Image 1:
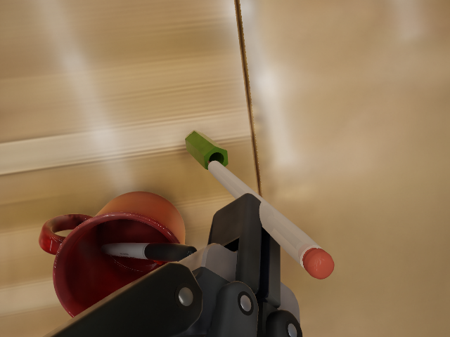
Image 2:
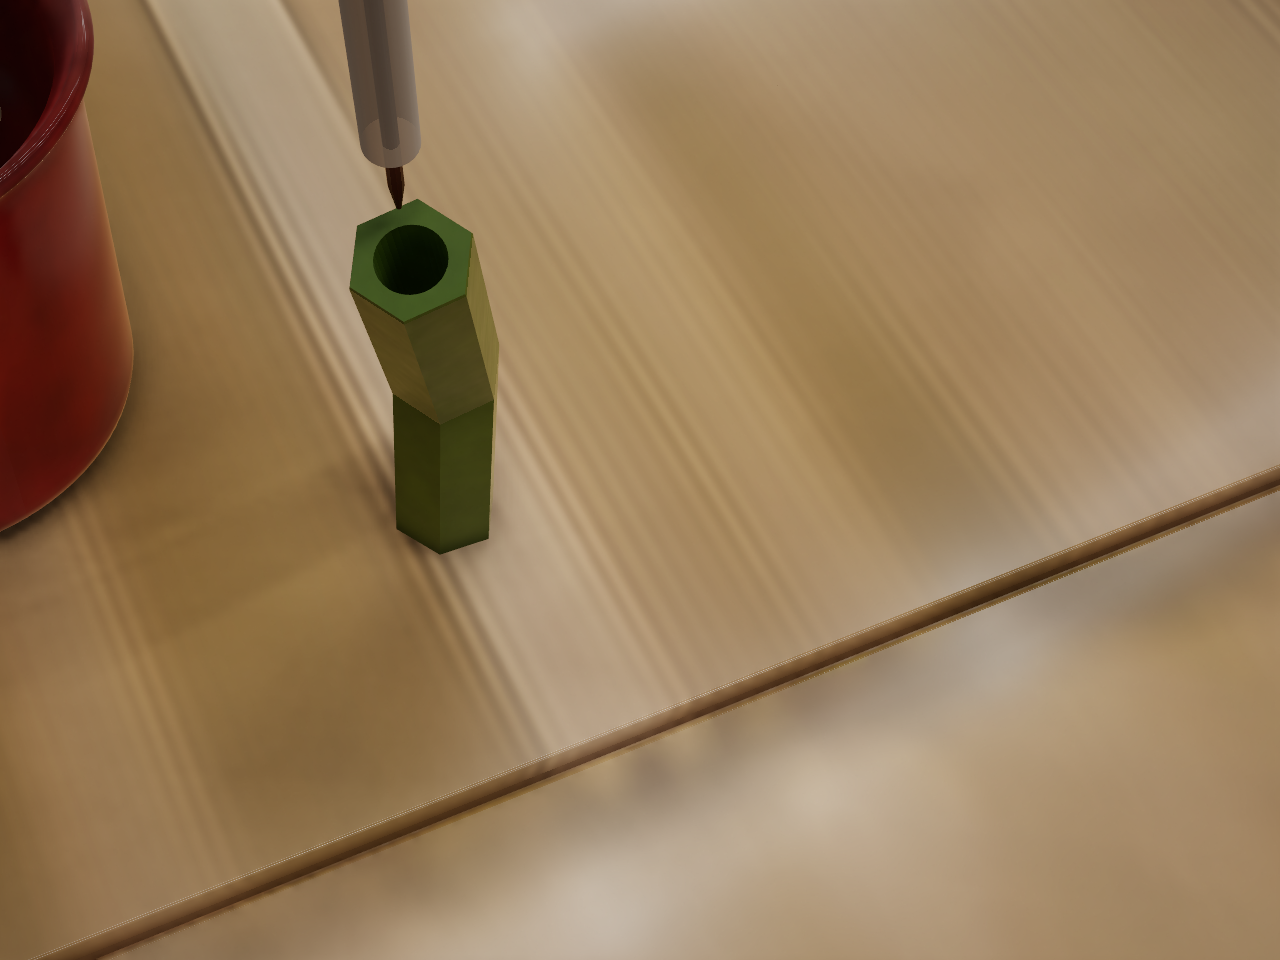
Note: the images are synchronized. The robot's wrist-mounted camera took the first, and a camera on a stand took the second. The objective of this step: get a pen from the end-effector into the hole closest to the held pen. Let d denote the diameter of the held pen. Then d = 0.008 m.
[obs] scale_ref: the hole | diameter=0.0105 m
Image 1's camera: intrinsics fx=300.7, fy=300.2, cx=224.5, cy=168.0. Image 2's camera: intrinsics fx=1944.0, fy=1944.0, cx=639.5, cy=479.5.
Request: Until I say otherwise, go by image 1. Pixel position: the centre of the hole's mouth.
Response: x=216, y=160

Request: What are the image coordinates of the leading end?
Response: x=207, y=161

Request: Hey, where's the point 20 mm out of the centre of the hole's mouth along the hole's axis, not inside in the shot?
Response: x=228, y=170

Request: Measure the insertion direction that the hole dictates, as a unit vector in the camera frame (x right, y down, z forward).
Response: [-0.39, -0.33, 0.86]

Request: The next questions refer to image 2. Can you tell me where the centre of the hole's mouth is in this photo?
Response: x=410, y=259

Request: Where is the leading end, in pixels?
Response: x=398, y=207

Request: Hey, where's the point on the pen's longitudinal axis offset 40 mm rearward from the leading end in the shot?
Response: x=376, y=29

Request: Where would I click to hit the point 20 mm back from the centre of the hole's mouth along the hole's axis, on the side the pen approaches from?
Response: x=391, y=198

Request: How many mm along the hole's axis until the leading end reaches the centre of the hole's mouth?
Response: 2.6 mm

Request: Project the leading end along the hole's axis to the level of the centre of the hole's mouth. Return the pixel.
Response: x=401, y=214

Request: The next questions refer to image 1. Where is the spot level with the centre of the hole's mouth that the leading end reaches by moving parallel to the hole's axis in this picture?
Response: x=206, y=159

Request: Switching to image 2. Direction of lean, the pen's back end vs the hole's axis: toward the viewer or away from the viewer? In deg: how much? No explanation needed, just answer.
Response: Away, 6°

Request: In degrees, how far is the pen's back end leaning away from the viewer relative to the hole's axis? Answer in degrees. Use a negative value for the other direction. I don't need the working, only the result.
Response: 6

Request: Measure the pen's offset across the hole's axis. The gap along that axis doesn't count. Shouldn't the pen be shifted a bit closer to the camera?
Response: Yes
